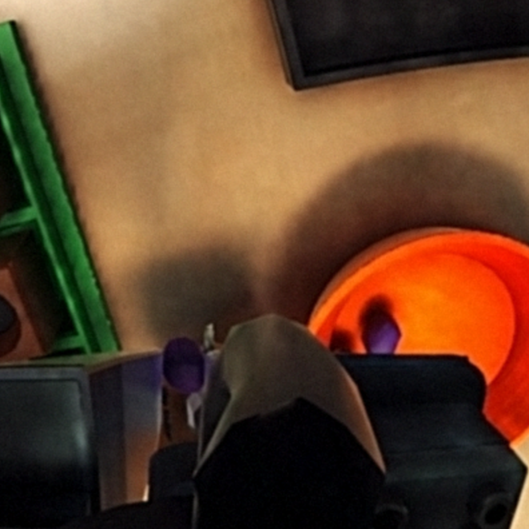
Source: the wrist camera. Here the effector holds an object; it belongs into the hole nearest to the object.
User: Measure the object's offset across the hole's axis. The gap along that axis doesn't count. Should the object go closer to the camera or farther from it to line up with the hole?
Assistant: Closer

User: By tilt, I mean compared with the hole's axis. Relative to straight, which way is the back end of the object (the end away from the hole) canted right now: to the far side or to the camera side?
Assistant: Far side

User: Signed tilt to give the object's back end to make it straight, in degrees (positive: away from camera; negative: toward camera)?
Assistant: -15.9°

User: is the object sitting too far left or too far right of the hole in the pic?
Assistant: too far left

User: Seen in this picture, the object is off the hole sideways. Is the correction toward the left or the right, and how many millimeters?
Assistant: Toward the right, 3.6 mm
